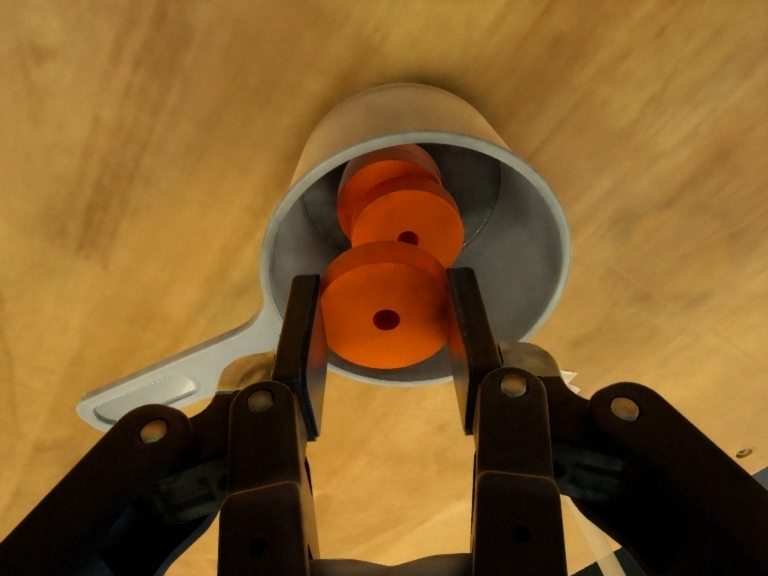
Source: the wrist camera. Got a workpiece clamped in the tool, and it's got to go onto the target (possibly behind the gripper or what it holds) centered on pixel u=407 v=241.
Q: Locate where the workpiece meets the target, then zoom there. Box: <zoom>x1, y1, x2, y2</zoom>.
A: <zoom>220, 120, 500, 400</zoom>
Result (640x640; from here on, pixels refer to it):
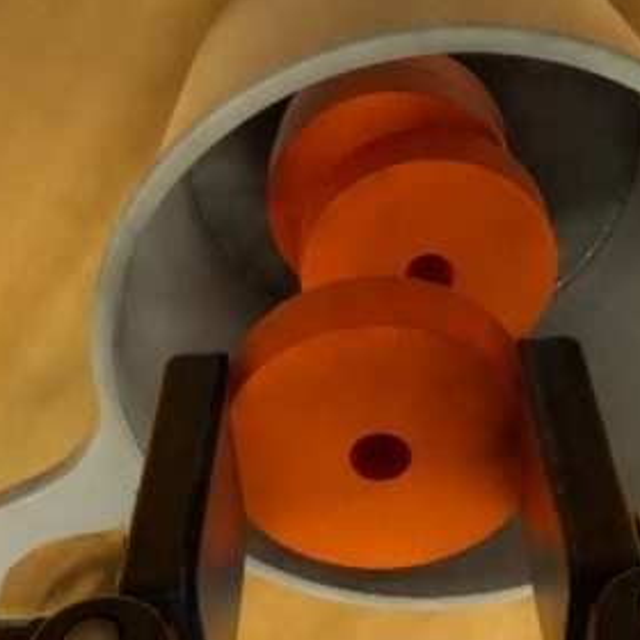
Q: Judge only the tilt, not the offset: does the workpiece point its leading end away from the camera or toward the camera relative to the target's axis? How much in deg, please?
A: 0.3 deg toward
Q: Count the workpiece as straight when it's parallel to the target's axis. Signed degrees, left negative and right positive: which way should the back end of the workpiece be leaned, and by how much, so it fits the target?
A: +1.8°
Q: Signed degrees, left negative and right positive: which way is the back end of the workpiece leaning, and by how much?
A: -1.8°
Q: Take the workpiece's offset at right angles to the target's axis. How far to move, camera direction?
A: 2.7 mm away from the camera.
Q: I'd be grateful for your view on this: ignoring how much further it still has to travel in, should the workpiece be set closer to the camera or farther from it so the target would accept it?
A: farther
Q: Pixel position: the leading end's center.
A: (378, 402)
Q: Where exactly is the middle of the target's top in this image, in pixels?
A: (429, 276)
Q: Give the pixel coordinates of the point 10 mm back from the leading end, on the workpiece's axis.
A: (380, 457)
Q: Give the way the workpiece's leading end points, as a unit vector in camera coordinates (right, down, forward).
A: [-0.01, -0.61, 0.79]
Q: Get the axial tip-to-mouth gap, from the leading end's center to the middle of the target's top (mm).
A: 30.8
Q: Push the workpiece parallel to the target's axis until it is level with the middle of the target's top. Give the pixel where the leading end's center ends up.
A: (368, 267)
